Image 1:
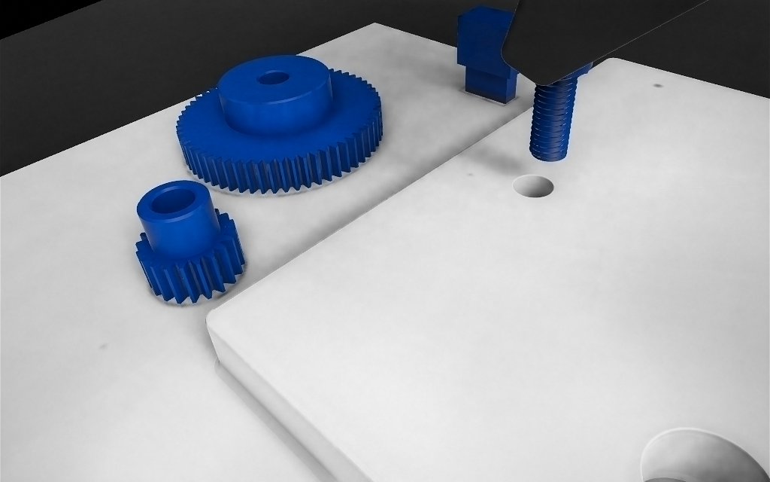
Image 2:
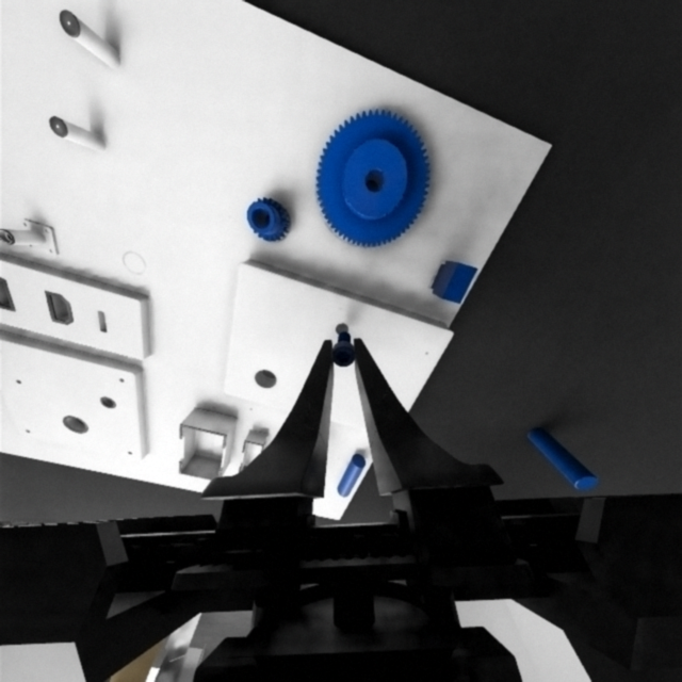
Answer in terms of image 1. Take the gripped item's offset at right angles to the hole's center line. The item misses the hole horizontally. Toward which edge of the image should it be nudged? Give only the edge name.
left

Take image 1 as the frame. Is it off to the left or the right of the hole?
right

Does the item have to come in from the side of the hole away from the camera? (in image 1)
Yes

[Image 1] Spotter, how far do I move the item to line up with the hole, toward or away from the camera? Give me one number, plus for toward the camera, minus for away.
+1.1 mm

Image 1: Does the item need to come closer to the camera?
Yes.
